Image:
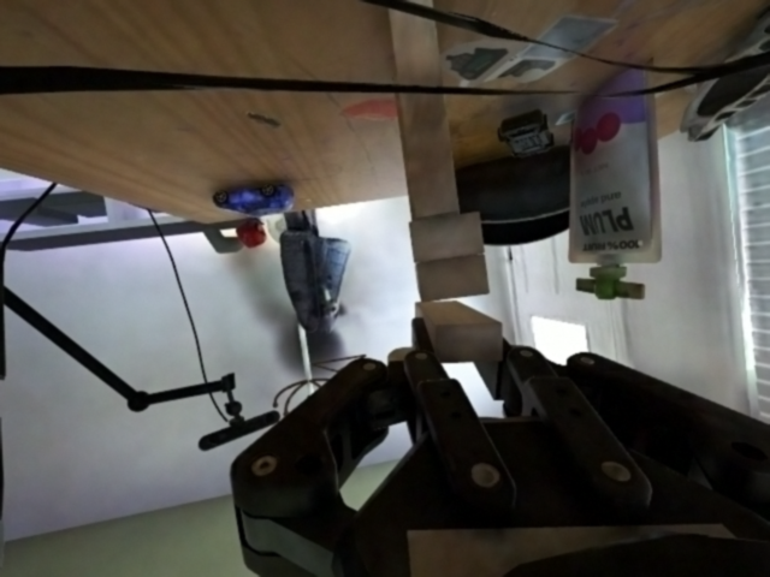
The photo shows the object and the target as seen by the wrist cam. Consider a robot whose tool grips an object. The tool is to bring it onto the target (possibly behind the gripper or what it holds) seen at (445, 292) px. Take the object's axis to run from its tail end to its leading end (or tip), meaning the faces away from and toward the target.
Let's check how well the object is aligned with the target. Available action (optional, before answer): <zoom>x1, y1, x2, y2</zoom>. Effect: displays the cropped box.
<zoom>400, 220, 540, 360</zoom>
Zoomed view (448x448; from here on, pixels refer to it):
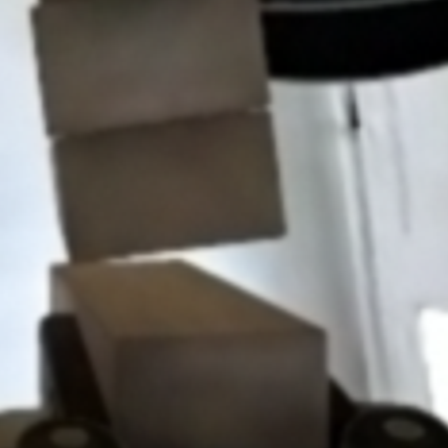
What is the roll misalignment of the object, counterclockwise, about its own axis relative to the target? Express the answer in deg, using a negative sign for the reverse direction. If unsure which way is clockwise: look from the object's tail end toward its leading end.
-5
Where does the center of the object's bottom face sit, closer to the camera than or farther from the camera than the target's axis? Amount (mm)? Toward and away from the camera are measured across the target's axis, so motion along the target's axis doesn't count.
Hard to tell from this view: probably between 14 mm closer and 16 mm farther. I'd look again from closer, or from another side.
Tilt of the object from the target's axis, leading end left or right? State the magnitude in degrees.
Right, 6 degrees
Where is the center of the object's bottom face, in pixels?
(157,288)
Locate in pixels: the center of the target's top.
(147,231)
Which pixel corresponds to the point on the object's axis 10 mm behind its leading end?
(158,356)
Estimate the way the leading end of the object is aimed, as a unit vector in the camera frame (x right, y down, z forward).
[-0.03, -1.00, -0.07]
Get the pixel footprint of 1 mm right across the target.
6.9
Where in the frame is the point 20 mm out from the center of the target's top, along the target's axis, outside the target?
(164,366)
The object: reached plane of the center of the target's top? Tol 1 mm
No
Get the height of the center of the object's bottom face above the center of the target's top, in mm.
8 mm
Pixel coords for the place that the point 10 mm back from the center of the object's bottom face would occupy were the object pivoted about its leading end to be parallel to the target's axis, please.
(165,355)
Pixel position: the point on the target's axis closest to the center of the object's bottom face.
(154,289)
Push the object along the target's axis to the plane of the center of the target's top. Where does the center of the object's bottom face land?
(149,231)
